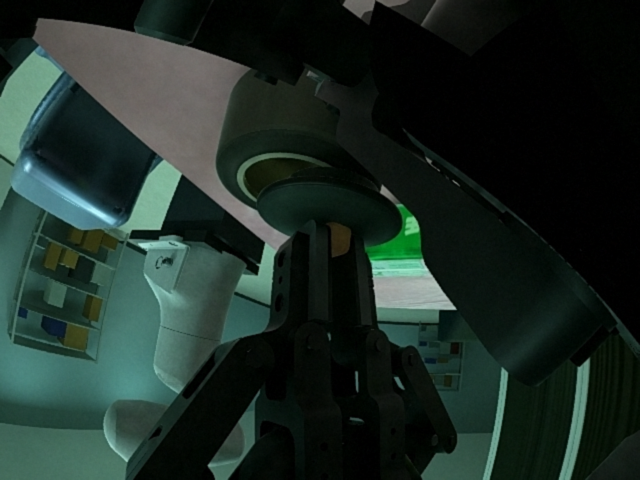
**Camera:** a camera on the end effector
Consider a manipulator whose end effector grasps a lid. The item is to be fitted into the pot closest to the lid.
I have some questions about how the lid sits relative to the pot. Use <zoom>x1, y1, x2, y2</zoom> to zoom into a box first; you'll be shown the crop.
<zoom>140, 0, 480, 340</zoom>
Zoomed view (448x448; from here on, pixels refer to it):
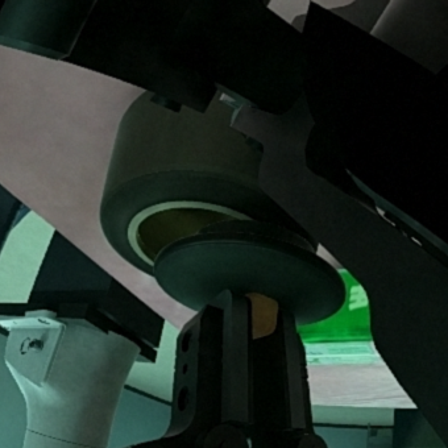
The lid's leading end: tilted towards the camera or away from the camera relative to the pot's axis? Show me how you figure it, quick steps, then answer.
If it were straight, the lid would be seen about 59° from end-on
It's seen about 61° from end-on
Its back end leans 61 - 59 = 2° away from the camera, so its leading end points towards the camera
Answer: towards
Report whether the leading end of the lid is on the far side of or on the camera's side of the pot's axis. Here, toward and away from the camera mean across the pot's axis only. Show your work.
Leading end at (253, 256), pot at (203, 251)
Gap along the axis ≈ 10.1 mm
Pushed straight in, it lands at (257, 232)
Its miss has a component of 28.4 px towards the camera
Scale that way ≈ 1.48 px/mm
Offset = 28.4 / 1.48 = 19.2 mm
Answer: camera's side
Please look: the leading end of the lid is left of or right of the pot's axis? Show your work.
Leading end at (253, 256), pot at (203, 251)
Gap along the axis ≈ 10.1 mm
Pushed straight in, it lands at (257, 232)
Its miss has a component of 49.1 px right
Scale that way ≈ 2.77 px/mm
Offset = 49.1 / 2.77 = 17.7 mm
Answer: right
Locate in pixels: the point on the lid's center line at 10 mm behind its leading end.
(249, 284)
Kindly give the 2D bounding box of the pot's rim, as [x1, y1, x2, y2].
[135, 207, 272, 283]
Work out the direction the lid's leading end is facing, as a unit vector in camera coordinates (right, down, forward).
[0.16, -0.93, 0.34]
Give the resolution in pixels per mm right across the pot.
2.6
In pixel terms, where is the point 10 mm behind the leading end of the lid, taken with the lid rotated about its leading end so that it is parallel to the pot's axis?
(249, 284)
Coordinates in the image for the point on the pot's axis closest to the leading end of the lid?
(198, 273)
